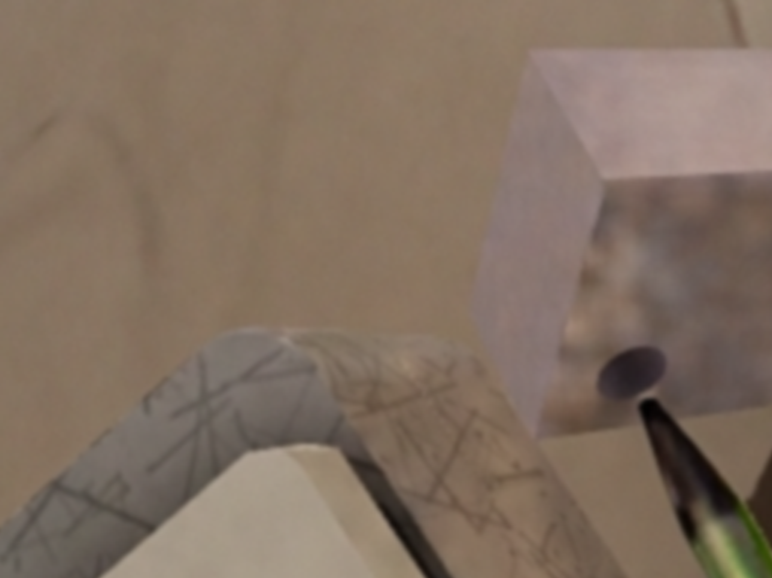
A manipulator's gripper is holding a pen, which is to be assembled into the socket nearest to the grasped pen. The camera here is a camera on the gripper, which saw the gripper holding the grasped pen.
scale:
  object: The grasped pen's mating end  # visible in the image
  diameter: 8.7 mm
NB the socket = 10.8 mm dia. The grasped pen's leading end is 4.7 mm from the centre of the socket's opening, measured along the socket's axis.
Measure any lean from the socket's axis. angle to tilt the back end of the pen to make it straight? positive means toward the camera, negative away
+12.1°
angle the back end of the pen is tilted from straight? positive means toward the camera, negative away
-12.1°
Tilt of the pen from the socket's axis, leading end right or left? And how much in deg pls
left, 1.2°
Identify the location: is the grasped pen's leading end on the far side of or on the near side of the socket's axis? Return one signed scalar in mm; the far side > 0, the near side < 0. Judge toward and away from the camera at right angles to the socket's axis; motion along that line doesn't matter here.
0.2
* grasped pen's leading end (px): [643, 398]
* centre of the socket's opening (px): [631, 373]
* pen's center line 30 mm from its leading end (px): [744, 572]
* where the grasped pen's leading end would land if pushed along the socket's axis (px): [631, 375]
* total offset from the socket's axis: 0.3 mm
